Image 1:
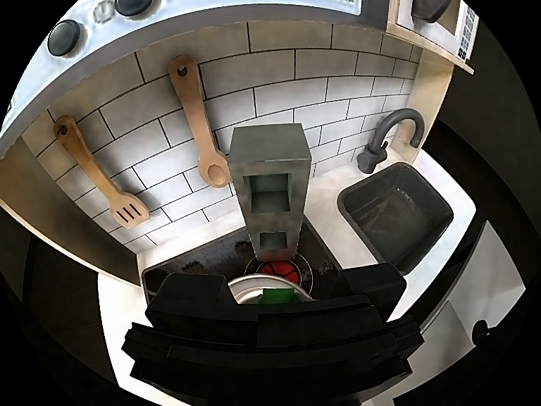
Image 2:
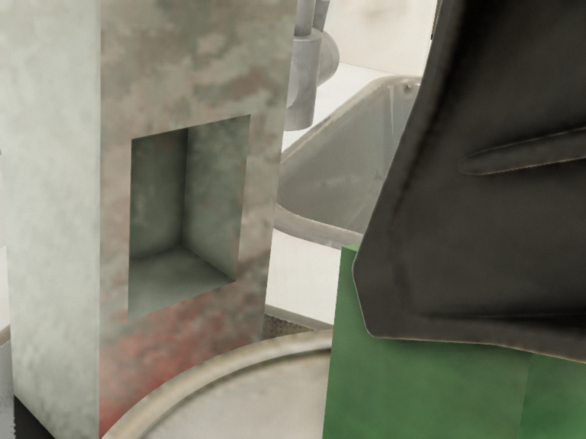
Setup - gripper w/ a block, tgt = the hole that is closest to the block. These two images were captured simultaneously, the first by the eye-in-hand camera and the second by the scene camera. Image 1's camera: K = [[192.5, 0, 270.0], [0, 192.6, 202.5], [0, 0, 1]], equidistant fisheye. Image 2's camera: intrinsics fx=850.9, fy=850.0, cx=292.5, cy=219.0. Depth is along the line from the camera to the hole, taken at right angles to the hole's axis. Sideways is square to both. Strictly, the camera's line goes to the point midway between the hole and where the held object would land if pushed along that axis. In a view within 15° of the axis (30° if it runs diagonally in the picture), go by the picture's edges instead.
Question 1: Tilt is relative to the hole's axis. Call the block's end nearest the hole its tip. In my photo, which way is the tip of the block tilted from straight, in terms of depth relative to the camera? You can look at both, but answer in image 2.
Away from the camera
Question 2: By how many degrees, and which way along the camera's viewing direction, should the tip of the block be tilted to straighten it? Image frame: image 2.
7° toward the camera
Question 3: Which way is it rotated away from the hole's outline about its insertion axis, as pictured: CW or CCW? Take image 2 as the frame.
CW
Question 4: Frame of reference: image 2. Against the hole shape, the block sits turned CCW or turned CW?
CW
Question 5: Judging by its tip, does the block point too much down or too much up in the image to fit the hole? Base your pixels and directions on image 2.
down
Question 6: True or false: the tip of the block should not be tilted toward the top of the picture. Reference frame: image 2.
False
